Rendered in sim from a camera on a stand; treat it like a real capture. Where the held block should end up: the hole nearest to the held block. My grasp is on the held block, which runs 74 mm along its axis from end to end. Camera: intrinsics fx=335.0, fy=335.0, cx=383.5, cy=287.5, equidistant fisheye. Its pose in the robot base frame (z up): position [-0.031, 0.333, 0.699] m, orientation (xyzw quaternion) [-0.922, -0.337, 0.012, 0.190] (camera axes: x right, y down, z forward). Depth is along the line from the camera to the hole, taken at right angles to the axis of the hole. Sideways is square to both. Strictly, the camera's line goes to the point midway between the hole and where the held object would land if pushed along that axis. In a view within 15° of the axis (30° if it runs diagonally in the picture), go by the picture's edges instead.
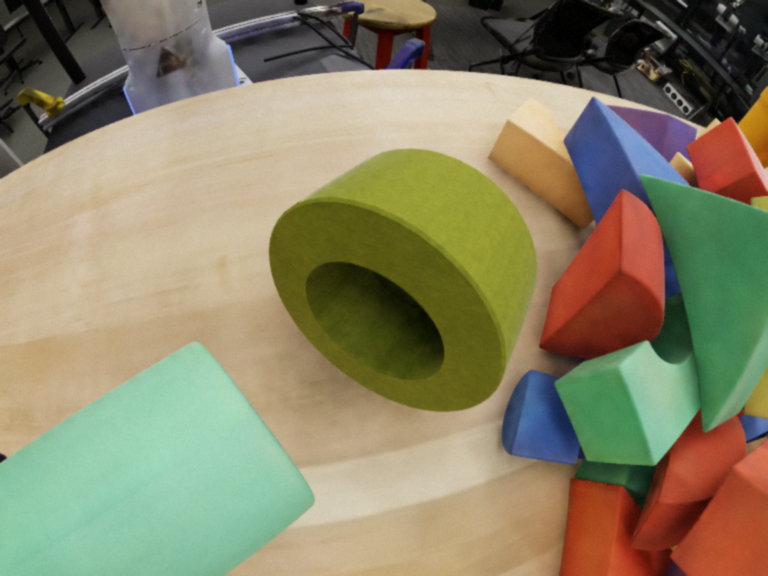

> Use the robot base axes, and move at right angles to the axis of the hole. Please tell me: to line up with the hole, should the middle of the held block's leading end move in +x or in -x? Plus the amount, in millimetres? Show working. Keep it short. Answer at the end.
Move right ≈ 5.7 mm, along [0.99, 0.02, -0.15]
Move away from the camera ≈ 6.5 mm, along [-0.13, -0.30, -0.94]
x: 5.7 × 0.99 + 6.5 × -0.13 = 4.8 mm
=> +x, 4.8 mm

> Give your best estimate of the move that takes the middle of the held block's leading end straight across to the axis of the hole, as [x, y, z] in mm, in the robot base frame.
[4.8, -1.9, -7.0]

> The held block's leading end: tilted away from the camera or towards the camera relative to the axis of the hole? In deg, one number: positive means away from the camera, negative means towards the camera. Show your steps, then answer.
If it were straight, the held block would be seen about 85° from end-on
It's seen about 83° from end-on
Its back end leans 85 - 83 = 2° towards the camera, so its leading end points away from the camera
=> 2

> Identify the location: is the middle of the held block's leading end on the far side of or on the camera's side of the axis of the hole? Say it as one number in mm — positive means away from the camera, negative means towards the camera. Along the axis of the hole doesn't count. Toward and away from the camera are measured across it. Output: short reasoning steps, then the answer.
Leading end at (249, 424), hole at (368, 327)
Gap along the axis ≈ 36.7 mm
Pushed straight in, it lands at (359, 300)
Its miss has a component of 14.5 px towards the camera
Scale that way ≈ 2.24 px/mm
Offset = 14.5 / 2.24 = 6.5 mm
=> -6.5

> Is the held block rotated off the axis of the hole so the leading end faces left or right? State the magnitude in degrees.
Right, 12°

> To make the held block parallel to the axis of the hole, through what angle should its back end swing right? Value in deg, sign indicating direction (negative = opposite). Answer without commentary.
12

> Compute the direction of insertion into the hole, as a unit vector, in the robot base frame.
[-0.06, 0.95, -0.30]
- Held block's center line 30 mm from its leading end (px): (123, 510)
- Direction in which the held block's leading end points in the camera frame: [0.65, -0.43, 0.63]
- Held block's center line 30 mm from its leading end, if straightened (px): (150, 537)
